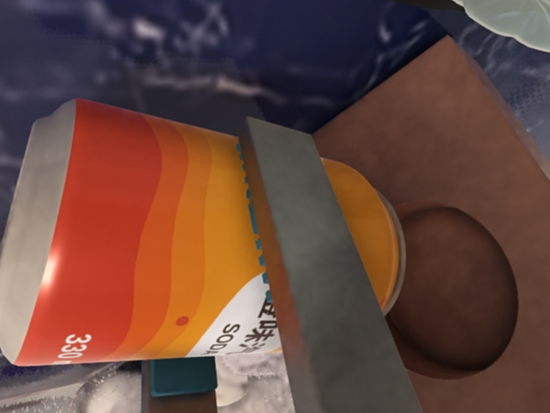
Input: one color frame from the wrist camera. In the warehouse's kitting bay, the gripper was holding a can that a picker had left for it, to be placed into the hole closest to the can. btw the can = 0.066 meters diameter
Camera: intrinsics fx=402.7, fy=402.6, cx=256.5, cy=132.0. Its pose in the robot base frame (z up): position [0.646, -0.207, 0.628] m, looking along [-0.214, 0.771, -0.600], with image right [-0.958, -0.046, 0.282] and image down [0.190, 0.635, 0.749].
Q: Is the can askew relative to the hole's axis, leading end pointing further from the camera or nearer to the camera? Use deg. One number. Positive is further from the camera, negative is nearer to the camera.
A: -11.2
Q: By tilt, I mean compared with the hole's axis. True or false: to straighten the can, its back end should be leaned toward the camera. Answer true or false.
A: true
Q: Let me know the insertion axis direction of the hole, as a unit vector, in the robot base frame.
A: [-0.79, 0.61, 0.00]
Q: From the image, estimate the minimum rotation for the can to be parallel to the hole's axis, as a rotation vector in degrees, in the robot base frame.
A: [-4, -5, -9]
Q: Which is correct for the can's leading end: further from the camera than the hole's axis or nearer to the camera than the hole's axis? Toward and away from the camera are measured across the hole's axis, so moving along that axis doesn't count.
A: further
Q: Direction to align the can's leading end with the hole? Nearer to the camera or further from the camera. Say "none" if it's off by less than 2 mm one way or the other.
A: nearer
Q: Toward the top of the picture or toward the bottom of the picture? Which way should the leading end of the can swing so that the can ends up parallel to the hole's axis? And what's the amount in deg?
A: up, 1.4°
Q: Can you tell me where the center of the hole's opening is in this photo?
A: (422, 283)
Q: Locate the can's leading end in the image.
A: (348, 251)
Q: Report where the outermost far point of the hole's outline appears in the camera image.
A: (352, 278)
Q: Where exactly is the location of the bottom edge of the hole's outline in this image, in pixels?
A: (430, 377)
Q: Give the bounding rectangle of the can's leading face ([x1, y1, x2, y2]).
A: [305, 183, 406, 328]
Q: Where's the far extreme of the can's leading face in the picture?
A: (305, 251)
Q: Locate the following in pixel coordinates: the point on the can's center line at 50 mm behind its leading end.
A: (237, 240)
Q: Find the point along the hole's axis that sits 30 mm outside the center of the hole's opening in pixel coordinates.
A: (384, 283)
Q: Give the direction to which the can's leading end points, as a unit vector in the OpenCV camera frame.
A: [0.85, 0.22, 0.49]
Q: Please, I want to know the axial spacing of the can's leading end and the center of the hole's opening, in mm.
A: 31.9 mm
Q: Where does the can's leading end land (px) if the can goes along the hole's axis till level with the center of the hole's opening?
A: (390, 255)
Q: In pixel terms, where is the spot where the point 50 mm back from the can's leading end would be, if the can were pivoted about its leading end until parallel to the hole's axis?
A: (254, 243)
